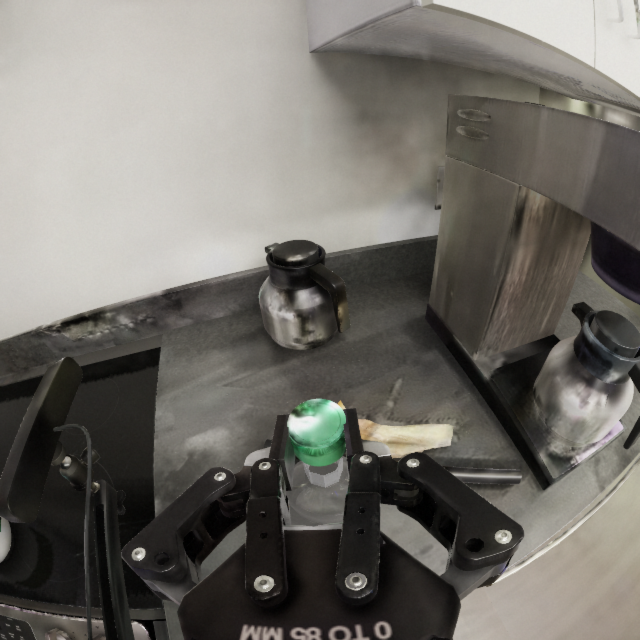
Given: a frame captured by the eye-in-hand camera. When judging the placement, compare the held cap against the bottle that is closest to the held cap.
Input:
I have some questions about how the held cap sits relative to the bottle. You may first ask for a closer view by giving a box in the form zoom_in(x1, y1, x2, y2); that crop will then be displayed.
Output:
zoom_in(270, 360, 410, 500)
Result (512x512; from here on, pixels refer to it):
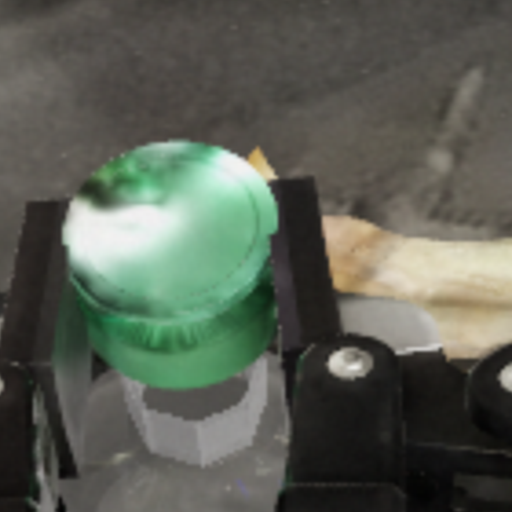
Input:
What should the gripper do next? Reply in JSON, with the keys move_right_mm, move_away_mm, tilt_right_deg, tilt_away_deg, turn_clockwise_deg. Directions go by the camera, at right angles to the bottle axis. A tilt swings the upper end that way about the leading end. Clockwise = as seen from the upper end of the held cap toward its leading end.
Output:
{"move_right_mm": 0.3, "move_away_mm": 6.0, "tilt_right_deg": 3, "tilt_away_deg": -1, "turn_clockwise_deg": 0}
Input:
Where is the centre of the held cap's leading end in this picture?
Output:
(183, 300)
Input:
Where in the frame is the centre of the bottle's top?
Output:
(192, 365)
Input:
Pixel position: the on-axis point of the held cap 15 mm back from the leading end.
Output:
(171, 244)
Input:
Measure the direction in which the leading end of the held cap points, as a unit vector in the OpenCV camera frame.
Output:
[0.11, 0.79, 0.60]
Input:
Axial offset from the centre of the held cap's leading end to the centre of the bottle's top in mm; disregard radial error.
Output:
33 mm
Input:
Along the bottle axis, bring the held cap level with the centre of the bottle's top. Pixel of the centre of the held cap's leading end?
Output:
(194, 395)
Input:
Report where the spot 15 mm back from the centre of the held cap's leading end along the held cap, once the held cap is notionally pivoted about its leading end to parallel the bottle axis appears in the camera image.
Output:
(177, 245)
